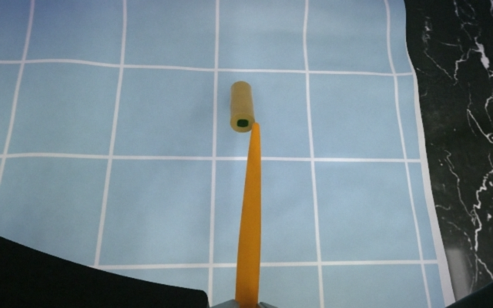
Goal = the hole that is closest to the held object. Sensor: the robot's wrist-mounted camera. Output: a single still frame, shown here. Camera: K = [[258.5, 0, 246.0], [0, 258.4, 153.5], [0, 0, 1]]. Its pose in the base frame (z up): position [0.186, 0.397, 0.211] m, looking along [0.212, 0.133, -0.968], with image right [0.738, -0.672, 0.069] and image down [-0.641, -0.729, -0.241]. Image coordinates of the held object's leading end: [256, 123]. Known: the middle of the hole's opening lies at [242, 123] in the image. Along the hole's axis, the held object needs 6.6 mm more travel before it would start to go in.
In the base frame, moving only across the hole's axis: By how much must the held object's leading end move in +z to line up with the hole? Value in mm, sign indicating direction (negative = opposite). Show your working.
Move right ≈ -8.3 mm, along [0.78, -0.61, 0.11]
Move away from the camera ≈ 4.6 mm, along [-0.24, -0.45, -0.86]
z: -8.3 × 0.11 + 4.6 × -0.86 = -4.9 mm
So: -4.9
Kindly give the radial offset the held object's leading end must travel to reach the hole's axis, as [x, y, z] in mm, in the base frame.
[-7.6, 3.0, -4.8]
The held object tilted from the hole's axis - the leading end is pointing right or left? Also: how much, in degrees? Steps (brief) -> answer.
Leading end at [256, 123]
50 mm back along its center line: [252, 194]
If it were straight, that would be at [263, 190]
The difference has a component of 11.4 px left
At about 2.09 px/mm, that's 11.4 / 2.09 = 5.5 mm
Its back end leans asin(5.5 / 50) = 6° that way, so its leading end points right
So: 6° right
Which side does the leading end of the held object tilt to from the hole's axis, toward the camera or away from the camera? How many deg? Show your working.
If it were straight, the held object would be seen about 40° from end-on
It's seen about 43° from end-on
Its back end leans 43 - 40 = 3° away from the camera, so its leading end points toward the camera
So: 3° toward
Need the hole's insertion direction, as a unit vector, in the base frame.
[0.58, 0.65, -0.50]
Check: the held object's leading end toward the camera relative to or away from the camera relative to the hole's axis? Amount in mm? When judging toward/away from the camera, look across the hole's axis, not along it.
4.6 mm toward
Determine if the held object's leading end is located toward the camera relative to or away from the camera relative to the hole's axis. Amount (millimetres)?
4.6 mm toward
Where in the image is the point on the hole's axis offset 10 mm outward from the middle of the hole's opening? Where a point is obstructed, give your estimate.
[243, 133]
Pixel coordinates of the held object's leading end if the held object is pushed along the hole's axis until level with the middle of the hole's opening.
[255, 116]
